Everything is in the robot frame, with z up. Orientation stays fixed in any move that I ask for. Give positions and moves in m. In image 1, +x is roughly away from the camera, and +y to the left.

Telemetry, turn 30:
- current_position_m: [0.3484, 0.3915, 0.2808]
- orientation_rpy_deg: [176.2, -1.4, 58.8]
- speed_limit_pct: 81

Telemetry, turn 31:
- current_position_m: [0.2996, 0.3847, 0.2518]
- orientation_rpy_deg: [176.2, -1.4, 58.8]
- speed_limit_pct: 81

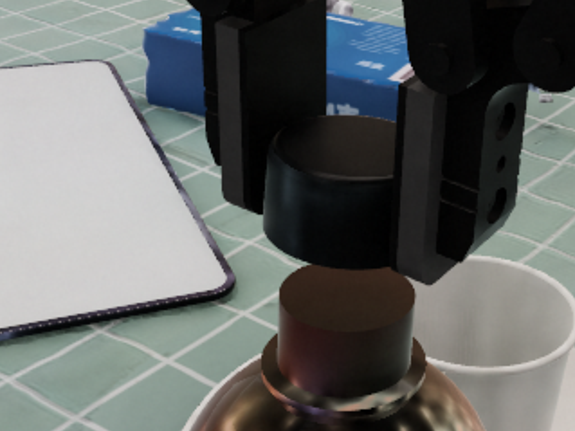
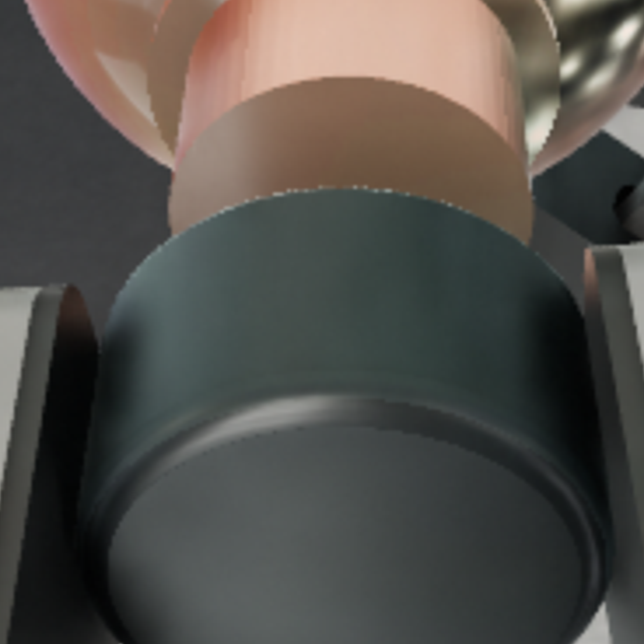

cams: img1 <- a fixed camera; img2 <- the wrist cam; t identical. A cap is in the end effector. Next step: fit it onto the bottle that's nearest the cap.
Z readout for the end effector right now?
0.2518 m
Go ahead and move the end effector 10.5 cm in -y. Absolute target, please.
[0.2996, 0.2797, 0.2518]
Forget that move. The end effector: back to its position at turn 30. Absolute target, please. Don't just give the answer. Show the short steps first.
Now at [0.2996, 0.3847, 0.2518]
Move by [0.0488, 0.0068, 0.0290]
x: 0.2996 + 0.0488 = 0.3484
y: 0.3847 + 0.0068 = 0.3915
z: 0.2518 + 0.0290 = 0.2808
So: [0.3484, 0.3915, 0.2808]
